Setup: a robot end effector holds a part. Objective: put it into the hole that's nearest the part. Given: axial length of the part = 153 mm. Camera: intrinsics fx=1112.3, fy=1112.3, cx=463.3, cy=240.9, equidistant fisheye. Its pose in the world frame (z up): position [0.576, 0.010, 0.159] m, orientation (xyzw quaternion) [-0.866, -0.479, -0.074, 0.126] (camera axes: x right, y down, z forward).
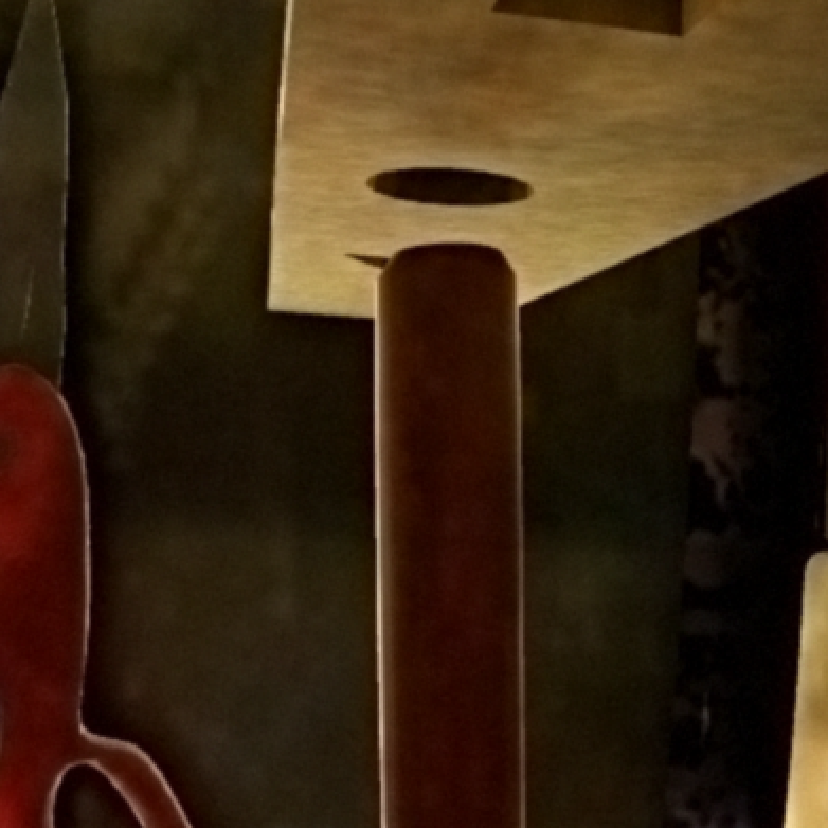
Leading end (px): (447, 253)
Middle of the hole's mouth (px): (450, 188)
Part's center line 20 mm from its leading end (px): (450, 576)
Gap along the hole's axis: 6 mm
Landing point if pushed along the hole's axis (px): (452, 157)
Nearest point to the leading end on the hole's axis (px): (445, 273)
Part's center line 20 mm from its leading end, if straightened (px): (428, 574)

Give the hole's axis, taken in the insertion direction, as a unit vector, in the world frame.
[-0.80, 0.59, 0.00]

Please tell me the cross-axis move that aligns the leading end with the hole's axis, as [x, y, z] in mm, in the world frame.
[1.2, 1.6, -9.0]

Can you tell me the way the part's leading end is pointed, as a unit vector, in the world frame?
[-0.84, 0.55, -0.04]

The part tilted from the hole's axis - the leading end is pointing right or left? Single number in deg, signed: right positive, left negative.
-4

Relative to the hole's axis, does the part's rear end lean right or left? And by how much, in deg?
4° right

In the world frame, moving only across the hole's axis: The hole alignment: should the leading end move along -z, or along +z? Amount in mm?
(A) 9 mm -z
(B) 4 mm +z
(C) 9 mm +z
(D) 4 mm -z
A

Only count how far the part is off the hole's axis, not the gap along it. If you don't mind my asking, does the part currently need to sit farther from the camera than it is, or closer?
farther

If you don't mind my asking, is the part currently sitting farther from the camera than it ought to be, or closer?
closer
